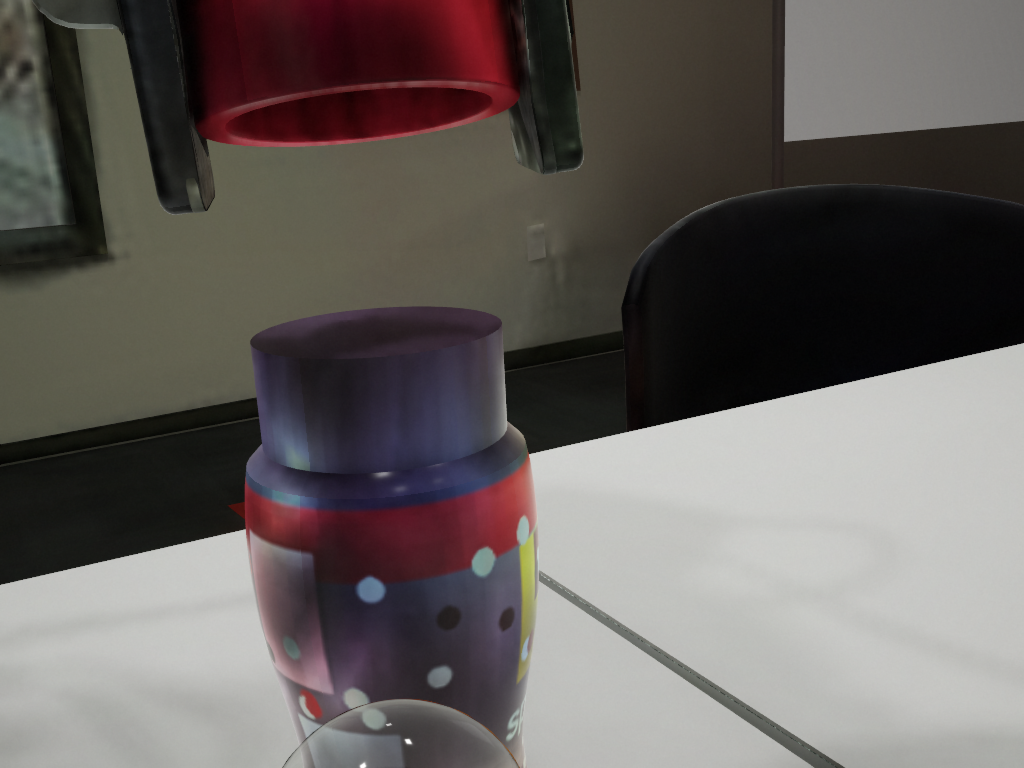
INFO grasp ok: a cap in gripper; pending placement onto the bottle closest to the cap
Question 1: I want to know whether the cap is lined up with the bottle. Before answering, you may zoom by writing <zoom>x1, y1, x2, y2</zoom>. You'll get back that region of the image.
<zoom>50, 0, 640, 590</zoom>
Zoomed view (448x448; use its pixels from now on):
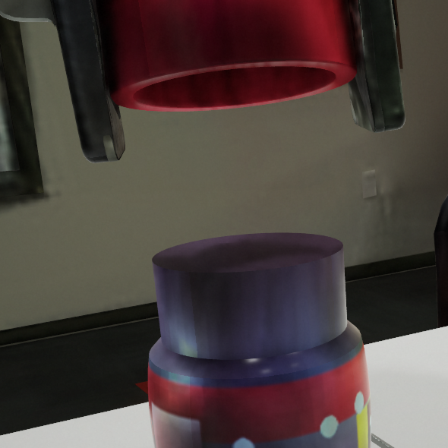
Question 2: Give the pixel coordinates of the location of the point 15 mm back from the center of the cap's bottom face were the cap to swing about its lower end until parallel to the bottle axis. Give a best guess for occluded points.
[230, 14]
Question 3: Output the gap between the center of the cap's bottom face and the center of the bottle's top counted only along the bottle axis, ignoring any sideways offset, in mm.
34.6 mm
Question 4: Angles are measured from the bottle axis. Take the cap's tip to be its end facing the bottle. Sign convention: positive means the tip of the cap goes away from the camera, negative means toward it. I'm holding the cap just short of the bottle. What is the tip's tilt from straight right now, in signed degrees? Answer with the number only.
-10
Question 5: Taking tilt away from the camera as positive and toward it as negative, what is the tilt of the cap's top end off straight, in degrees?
+10°
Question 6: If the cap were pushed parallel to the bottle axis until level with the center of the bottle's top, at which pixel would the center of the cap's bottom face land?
[249, 250]
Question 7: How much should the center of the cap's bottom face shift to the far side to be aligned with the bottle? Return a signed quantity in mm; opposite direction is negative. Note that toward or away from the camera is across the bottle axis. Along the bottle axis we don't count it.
0.3
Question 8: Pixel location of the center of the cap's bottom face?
[236, 89]
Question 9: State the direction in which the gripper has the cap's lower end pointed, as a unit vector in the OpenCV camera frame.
[0.13, 0.99, 0.08]
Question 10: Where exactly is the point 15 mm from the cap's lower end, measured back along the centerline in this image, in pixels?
[226, 17]
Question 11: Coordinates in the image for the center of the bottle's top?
[249, 250]
